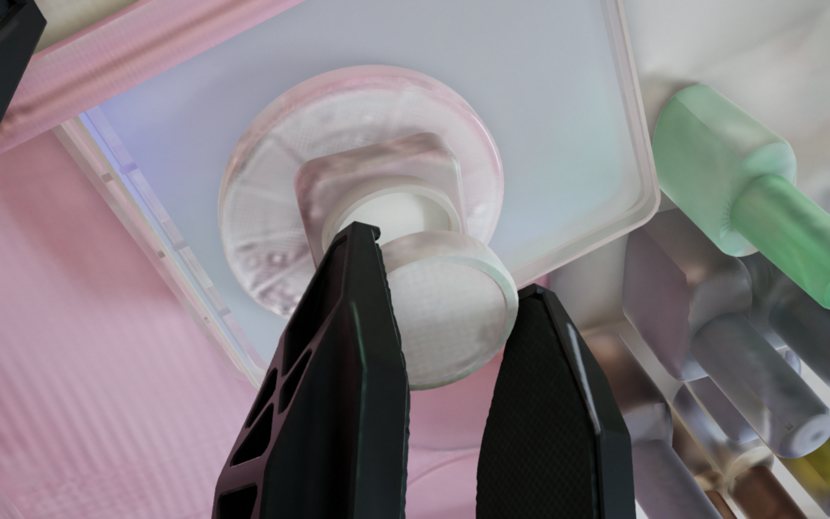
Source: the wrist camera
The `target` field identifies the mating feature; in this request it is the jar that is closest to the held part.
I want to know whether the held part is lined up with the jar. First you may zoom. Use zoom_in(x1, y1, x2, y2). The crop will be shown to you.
zoom_in(250, 110, 580, 440)
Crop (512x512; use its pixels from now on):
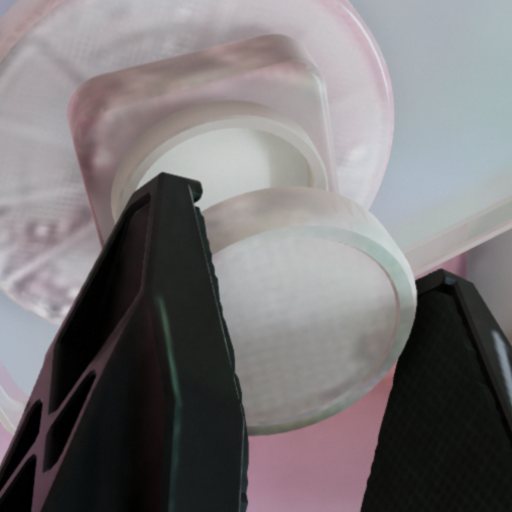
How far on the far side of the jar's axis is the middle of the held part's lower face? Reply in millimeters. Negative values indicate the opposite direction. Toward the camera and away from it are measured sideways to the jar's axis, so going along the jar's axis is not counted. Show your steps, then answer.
Leading end at [266, 300], jar at [226, 206]
Gap along the axis ≈ 15.8 mm
Pushed straight on, it lands at [229, 220]
Its miss has a component of 13.6 px away from the camera
Scale that way ≈ 6.56 px/mm
Offset = 13.6 / 6.56 = 2.1 mm
So: +2.1
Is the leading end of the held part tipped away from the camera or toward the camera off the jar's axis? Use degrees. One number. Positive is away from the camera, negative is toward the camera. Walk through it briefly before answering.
If it were straight, the held part would be seen about 42° from end-on
It's seen about 41° from end-on
Its tail end leans 42 - 41 = 1° toward the camera, so its leading end points away from the camera
So: +1
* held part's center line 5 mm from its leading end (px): [280, 328]
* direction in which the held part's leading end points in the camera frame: [-0.28, -0.55, 0.79]
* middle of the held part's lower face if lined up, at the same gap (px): [263, 286]
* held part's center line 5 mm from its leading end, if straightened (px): [280, 329]
